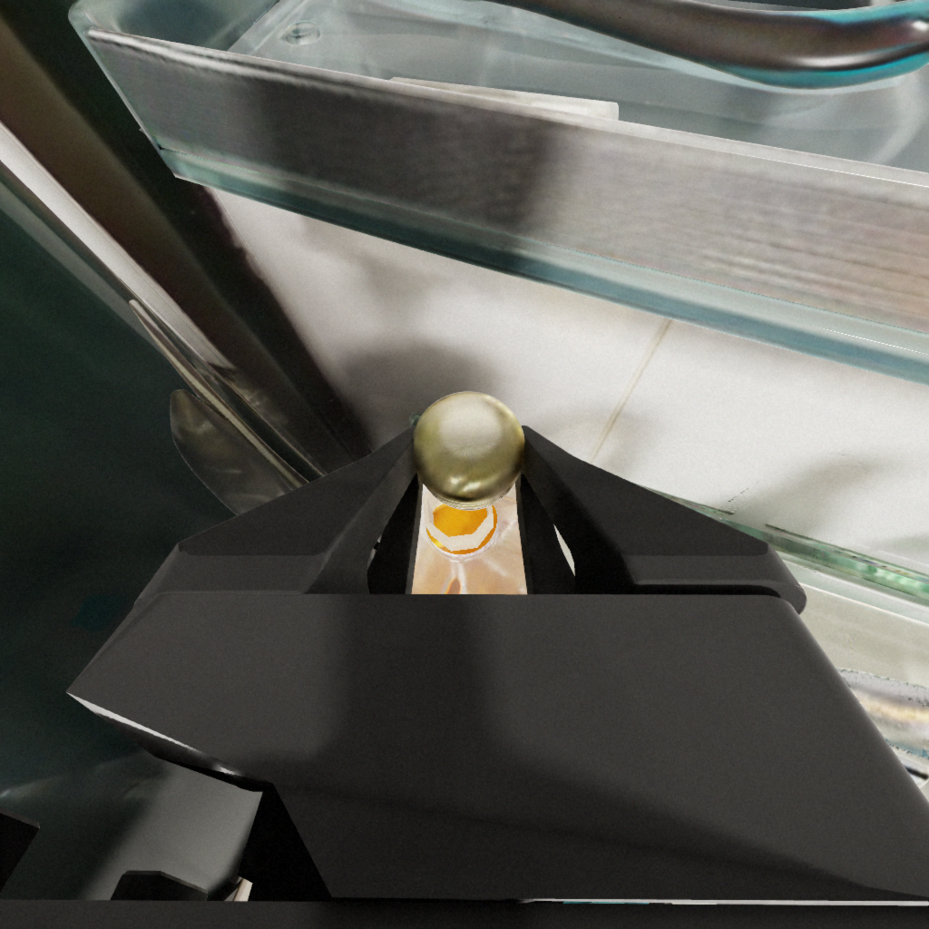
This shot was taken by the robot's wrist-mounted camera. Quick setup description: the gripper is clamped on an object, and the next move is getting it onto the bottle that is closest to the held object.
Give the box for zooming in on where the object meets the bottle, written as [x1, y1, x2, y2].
[380, 340, 590, 550]
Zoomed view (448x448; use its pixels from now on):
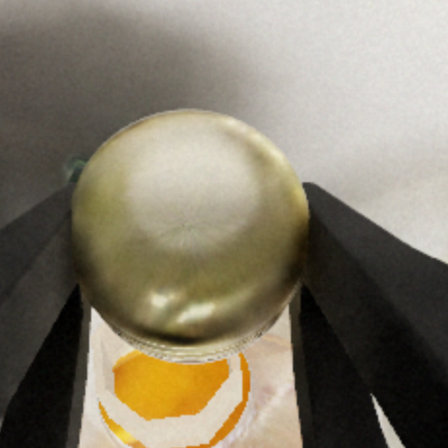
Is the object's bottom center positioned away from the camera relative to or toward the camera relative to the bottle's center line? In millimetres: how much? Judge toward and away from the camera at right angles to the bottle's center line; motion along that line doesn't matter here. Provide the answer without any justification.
Away, 6.4 mm
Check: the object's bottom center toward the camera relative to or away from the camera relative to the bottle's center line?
Away
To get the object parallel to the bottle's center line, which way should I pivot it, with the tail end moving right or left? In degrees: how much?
Left, 1°
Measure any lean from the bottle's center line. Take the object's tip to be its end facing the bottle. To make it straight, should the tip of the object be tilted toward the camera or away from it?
The tip should be tilted 15° toward the camera.
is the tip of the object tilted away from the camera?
yes
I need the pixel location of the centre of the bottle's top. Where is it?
(166, 353)
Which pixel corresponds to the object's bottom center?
(190, 255)
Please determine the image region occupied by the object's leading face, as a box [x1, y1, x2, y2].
[83, 152, 297, 363]
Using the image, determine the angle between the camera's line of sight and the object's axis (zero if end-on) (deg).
10°
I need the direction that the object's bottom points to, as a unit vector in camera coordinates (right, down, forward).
[0.00, 0.16, 0.99]
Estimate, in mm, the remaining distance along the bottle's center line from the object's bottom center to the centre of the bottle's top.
19.4 mm
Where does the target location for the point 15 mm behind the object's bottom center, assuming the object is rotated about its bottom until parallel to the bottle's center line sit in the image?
(184, 203)
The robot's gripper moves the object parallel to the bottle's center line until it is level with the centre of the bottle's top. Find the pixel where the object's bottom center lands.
(196, 307)
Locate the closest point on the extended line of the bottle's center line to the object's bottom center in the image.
(155, 307)
